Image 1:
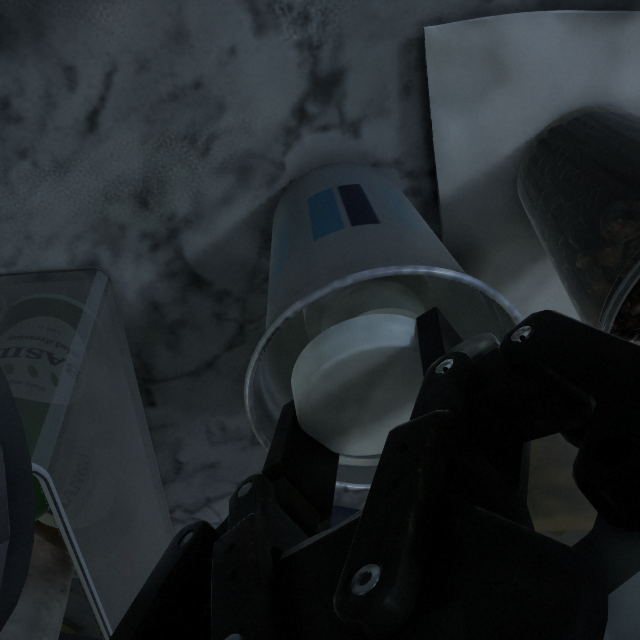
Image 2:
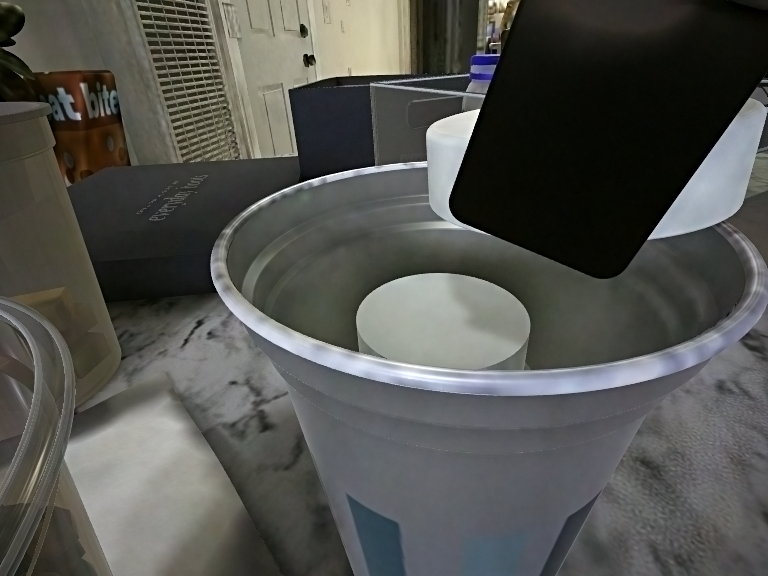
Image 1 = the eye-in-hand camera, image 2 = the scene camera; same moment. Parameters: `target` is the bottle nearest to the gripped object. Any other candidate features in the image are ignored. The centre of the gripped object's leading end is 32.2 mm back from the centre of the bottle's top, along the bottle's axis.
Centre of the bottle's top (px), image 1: [381, 354]
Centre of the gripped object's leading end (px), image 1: [368, 373]
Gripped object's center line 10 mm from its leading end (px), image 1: [375, 397]
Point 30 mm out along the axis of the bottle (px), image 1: [398, 412]
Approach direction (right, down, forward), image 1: [-0.11, -0.59, 0.80]
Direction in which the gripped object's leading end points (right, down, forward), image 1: [-0.15, -0.63, 0.76]
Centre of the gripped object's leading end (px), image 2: [565, 192]
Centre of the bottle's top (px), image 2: [441, 313]
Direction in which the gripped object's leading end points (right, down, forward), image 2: [0.12, 0.87, 0.47]
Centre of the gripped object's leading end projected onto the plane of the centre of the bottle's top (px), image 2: [539, 341]
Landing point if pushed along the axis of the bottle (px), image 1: [352, 312]
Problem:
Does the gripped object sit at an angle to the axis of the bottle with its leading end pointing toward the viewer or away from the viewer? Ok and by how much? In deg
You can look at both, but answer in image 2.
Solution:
1° toward
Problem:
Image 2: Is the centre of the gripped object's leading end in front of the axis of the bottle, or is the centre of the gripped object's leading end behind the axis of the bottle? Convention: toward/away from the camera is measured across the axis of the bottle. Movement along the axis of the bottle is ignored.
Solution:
In front
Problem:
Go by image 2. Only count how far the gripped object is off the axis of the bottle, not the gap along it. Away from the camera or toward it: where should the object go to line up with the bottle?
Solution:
Away from it
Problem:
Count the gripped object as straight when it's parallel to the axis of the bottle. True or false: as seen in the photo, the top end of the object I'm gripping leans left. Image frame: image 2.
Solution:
True
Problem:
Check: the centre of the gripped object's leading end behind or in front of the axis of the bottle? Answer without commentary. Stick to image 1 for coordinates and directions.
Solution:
In front
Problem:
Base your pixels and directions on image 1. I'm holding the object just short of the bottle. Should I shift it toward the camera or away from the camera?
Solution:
I should shift it away from the camera.
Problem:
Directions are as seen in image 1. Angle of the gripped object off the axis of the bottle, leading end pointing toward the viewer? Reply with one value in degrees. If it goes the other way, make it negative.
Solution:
4
